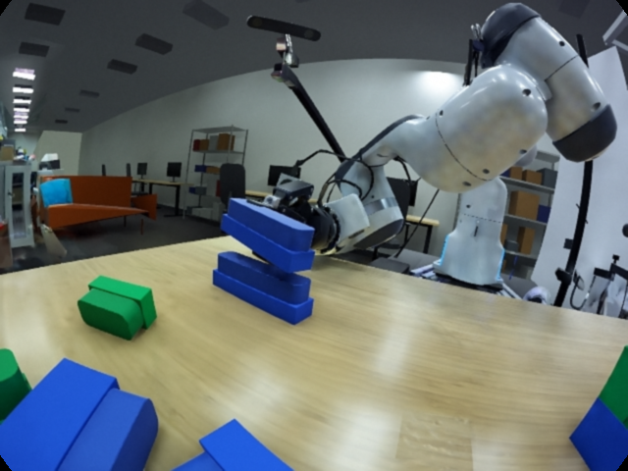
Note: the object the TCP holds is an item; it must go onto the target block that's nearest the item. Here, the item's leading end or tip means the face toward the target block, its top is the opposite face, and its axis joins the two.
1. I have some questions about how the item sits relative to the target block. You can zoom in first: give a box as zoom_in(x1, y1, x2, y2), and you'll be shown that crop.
zoom_in(180, 160, 360, 340)
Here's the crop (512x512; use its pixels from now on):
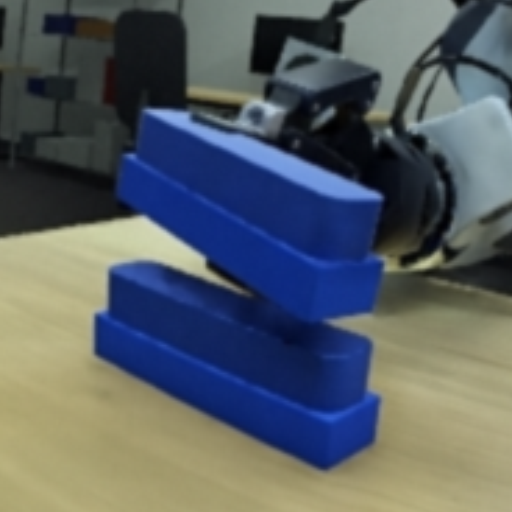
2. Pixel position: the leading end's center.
(227, 248)
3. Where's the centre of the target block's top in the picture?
(226, 301)
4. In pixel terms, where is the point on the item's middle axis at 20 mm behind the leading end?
(237, 197)
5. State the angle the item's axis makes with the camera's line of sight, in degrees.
72
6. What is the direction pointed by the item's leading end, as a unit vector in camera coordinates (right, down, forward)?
[-0.24, 0.94, 0.23]
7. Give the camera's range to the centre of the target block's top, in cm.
28.6 cm
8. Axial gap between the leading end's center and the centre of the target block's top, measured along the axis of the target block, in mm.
19 mm
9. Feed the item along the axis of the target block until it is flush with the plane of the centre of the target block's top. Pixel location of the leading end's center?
(224, 296)
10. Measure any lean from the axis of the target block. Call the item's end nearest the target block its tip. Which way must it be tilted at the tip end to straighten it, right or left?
right
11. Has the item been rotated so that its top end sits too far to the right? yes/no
yes
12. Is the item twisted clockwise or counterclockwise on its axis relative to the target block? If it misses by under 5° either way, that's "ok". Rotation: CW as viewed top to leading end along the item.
Clockwise
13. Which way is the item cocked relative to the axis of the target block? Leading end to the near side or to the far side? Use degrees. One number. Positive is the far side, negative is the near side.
4
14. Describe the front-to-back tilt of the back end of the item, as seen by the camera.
Leaning toward the camera
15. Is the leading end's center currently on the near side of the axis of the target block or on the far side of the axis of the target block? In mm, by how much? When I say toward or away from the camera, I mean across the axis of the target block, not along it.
Hard to tell from this view: probably between 0 mm and 15 mm to the far side. A closer look or another angle would help.
